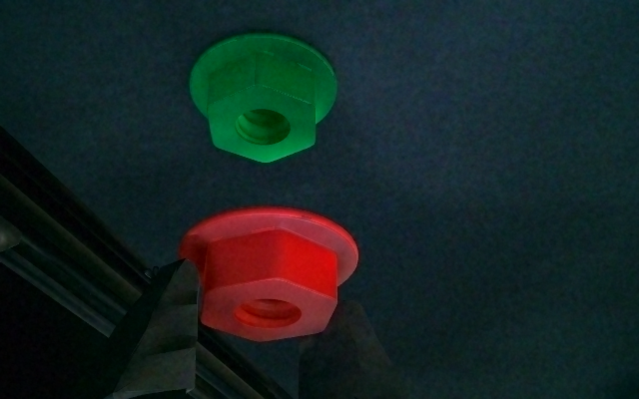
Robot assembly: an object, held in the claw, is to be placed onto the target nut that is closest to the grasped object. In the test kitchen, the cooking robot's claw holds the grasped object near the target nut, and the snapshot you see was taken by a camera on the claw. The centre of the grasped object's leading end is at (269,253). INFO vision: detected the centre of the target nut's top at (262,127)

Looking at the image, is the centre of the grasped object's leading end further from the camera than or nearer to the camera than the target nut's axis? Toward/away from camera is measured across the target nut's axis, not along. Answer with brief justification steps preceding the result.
Leading end at (269,253), target nut at (262,127)
Gap along the axis ≈ 34.3 mm
Pushed straight on, it lands at (272,119)
Its miss has a component of 8.5 px nearer to the camera
Scale that way ≈ 2.95 px/mm
Offset = 8.5 / 2.95 = 2.9 mm
=> Nearer

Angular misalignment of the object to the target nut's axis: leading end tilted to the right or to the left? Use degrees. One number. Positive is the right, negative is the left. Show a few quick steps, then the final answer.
Leading end at (269,253)
10 mm back along its center line: (267,300)
If it were straight, that would be at (268,300)
The difference has a component of 0.4 px to the left
At about 5.4 px/mm, that's 0.4 / 5.4 = 0.1 mm
Its rear end leans asin(0.1 / 10) = 1° that way, so its leading end points to the right
=> 1
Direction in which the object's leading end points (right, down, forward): [-0.02, -0.82, 0.57]
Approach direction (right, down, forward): [-0.02, -0.82, 0.57]
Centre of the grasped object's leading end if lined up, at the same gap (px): (258,260)
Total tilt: 0 degrees
